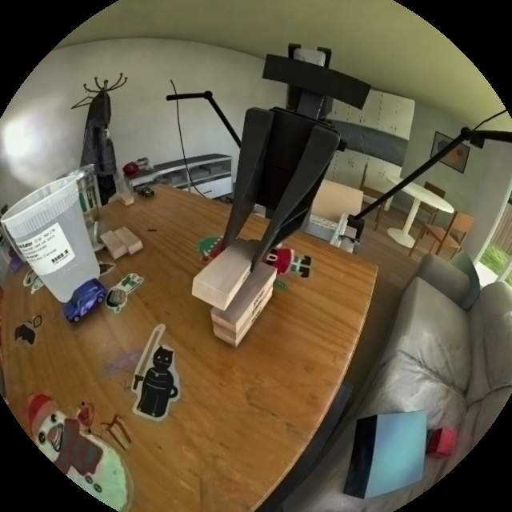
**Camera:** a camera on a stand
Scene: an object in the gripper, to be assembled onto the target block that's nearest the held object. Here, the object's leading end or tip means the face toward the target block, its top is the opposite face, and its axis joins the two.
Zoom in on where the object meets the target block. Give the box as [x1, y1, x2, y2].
[140, 170, 330, 360]
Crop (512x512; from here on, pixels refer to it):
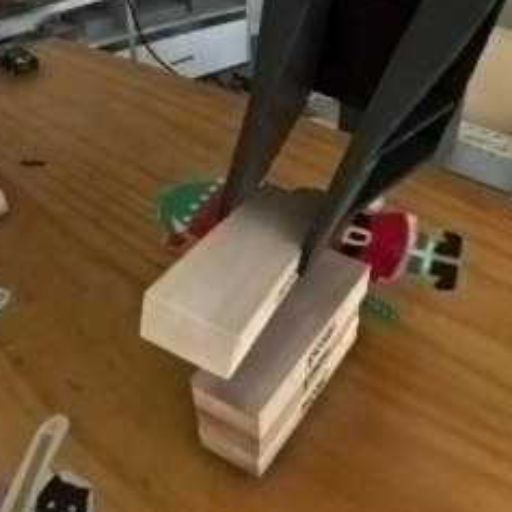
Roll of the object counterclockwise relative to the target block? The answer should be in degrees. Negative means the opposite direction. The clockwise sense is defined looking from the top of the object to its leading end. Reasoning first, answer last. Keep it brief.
Across its leading end, its midline runs from (206, 264) to (282, 299)
Matched to the target block, that would run from (210, 262) to (279, 303)
So it's rolled about 10° counterclockwise
=> 10
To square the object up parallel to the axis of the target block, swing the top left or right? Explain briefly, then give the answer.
Leading end at (243, 282)
10 mm back along its center line: (251, 254)
If it were straight, that would be at (242, 256)
The difference has a component of 8.8 px right
At about 3.6 px/mm, that's 8.8 / 3.6 = 2.4 mm
Its top leans asin(2.4 / 10) = 14° that way, so its leading end points left
=> Left
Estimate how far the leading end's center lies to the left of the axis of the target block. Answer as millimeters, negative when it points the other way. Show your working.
Leading end at (243, 282), target block at (290, 315)
Gap along the axis ≈ 20.8 mm
Pushed straight on, it lands at (245, 329)
Its miss has a component of 44.2 px left
Scale that way ≈ 3.14 px/mm
Offset = 44.2 / 3.14 = 14.1 mm
=> 14.1
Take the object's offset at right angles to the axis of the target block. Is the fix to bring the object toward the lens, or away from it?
Away from the lens, 6.0 mm.
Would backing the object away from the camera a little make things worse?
No
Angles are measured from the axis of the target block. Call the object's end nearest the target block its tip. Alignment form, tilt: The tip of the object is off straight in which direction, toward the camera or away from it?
The tip is off straight by 7° toward the camera.
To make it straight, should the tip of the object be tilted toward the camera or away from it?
The tip should be tilted 7° away from the camera.
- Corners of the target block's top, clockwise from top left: (312, 240), (373, 263), (259, 418), (186, 378)
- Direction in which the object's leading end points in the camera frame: [-0.29, 0.82, 0.49]
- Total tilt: 16 degrees
